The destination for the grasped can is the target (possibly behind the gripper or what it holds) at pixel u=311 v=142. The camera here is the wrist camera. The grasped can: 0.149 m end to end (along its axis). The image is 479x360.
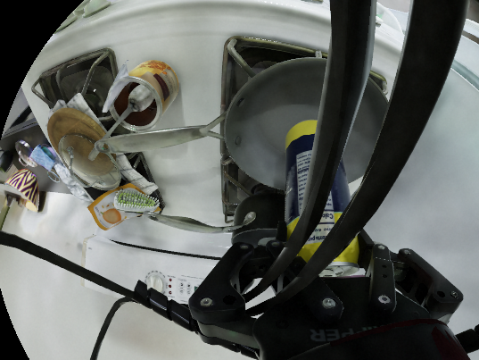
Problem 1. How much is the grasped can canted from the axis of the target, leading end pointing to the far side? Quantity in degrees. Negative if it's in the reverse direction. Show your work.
If it were straight, the grasped can would be seen about 39° from end-on
It's seen about 40° from end-on
Its tail end leans 40 - 39 = 1° to the far side, so its leading end points to the near side
Answer: -1
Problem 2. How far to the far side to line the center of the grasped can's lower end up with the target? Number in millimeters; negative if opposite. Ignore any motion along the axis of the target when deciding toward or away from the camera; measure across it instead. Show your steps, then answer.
Leading end at [310, 136], target at [311, 142]
Gap along the axis ≈ 6.3 mm
Pushed straight in, it lands at [310, 132]
Its miss has a component of 9.7 px to the near side
Scale that way ≈ 0.65 px/mm
Offset = 9.7 / 0.65 = 14.9 mm
Answer: 14.9
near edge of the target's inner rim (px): [296, 62]
